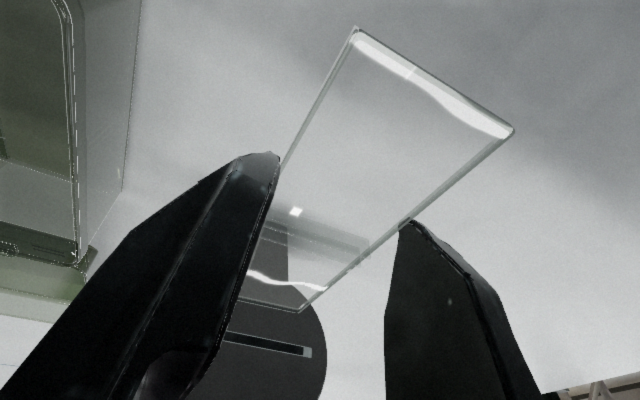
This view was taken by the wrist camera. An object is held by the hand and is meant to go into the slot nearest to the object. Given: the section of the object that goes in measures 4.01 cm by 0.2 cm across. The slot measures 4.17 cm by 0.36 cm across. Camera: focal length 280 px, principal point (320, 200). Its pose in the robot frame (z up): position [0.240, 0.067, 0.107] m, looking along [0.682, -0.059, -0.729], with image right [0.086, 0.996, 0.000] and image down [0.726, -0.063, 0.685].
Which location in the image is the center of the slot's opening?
(259, 342)

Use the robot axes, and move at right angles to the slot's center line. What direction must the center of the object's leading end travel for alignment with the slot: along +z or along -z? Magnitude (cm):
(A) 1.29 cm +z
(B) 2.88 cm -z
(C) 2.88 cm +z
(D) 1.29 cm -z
A

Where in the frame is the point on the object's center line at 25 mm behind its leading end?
(278, 278)

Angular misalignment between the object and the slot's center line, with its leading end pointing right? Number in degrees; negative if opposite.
+1

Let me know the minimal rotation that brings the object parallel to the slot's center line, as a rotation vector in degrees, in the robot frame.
[-2, -2, -1]

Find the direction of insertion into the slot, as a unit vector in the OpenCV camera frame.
[-0.49, 0.64, 0.60]

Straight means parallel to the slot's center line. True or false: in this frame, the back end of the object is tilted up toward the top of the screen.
False

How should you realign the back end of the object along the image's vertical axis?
Tilt it up

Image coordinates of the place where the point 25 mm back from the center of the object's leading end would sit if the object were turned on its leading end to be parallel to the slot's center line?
(280, 275)

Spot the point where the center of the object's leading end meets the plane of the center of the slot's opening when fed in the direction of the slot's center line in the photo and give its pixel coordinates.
(250, 309)

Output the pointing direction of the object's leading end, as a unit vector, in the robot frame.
[0.84, -0.54, -0.05]

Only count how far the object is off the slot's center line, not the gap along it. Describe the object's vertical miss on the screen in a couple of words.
Too far up

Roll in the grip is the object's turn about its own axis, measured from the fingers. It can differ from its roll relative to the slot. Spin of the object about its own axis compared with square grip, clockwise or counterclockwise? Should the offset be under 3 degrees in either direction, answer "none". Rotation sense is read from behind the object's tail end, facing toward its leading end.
Counterclockwise

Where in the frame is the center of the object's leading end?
(256, 302)

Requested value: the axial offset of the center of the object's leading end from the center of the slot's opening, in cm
0.77

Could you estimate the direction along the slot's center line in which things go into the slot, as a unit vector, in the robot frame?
[0.83, -0.56, 0.00]

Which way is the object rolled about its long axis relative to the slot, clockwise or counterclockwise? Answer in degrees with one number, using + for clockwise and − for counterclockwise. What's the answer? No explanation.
-1

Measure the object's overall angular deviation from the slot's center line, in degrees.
3
